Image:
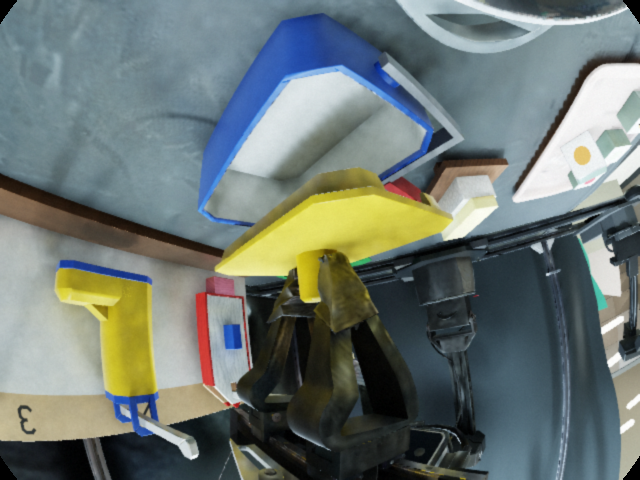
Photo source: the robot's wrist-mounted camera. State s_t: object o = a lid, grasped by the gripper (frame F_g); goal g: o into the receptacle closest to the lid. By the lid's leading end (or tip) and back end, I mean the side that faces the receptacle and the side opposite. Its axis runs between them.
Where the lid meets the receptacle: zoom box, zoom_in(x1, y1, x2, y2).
zoom_in(120, 0, 470, 350)
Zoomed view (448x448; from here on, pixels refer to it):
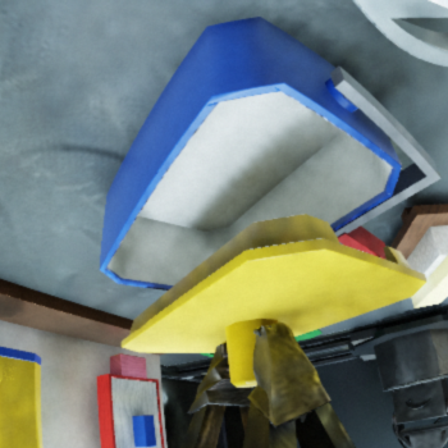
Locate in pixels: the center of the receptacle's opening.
[230, 231]
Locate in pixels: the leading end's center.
[248, 293]
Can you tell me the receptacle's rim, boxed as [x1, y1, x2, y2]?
[99, 71, 409, 297]
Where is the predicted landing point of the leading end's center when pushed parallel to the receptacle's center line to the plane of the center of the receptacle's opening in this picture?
[243, 250]
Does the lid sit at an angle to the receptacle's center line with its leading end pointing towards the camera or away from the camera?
towards
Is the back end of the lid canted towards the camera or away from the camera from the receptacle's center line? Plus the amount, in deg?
3° away
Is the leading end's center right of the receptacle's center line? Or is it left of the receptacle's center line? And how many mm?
4 mm right
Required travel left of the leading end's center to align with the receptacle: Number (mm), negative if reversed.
+4
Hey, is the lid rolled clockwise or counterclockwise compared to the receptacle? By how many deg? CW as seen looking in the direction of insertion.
1° counterclockwise
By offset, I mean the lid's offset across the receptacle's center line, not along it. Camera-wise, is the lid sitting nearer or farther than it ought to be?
farther
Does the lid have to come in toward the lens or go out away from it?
in
